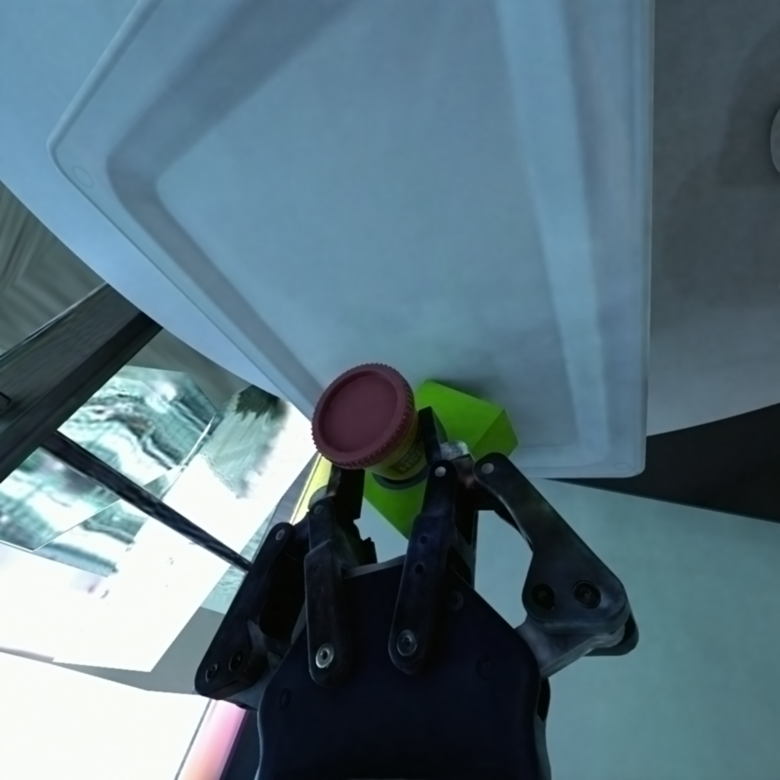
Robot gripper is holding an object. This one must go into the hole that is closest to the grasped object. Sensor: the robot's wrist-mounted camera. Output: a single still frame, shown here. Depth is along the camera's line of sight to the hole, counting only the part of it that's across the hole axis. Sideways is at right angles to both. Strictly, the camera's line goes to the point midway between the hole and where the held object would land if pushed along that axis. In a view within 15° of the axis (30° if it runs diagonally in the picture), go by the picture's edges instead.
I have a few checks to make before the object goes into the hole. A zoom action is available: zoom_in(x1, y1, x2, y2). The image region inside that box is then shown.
zoom_in(310, 360, 510, 560)
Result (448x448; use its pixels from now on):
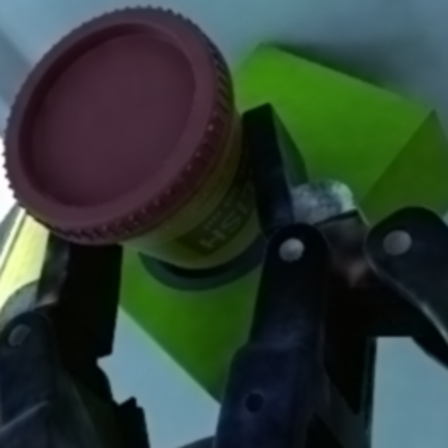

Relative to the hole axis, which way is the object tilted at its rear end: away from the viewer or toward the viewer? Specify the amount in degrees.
11 degrees toward

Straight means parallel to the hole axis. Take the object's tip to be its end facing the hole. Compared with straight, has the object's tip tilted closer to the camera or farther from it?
Farther from the camera.
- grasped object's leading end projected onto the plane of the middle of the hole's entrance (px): (233, 232)

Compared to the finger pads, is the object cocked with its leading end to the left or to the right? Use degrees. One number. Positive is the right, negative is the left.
1
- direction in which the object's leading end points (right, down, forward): [0.44, 0.49, 0.75]

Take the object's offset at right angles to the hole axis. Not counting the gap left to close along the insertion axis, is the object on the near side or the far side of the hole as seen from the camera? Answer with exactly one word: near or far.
near

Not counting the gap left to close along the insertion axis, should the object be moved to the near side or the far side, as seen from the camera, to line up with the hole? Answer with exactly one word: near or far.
far
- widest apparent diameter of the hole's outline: 152 px
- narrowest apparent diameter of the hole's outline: 113 px
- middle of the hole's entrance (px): (212, 208)
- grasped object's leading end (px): (205, 198)
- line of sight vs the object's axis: 33 degrees
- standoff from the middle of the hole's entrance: 16.8 mm
